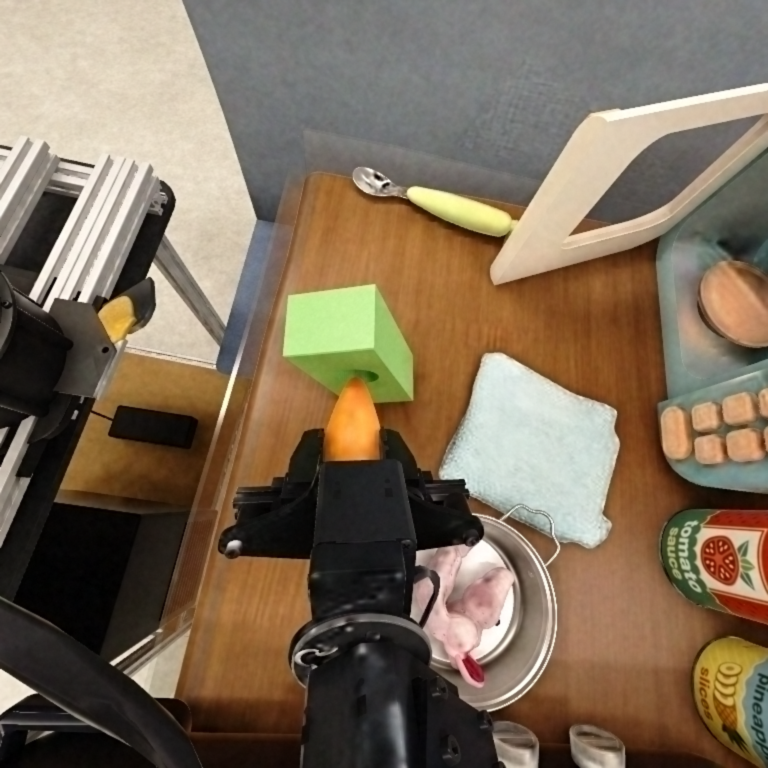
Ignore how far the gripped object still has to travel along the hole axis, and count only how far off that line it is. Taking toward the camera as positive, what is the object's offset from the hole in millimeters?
7.5 mm
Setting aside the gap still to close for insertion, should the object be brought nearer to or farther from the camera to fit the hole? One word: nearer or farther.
farther
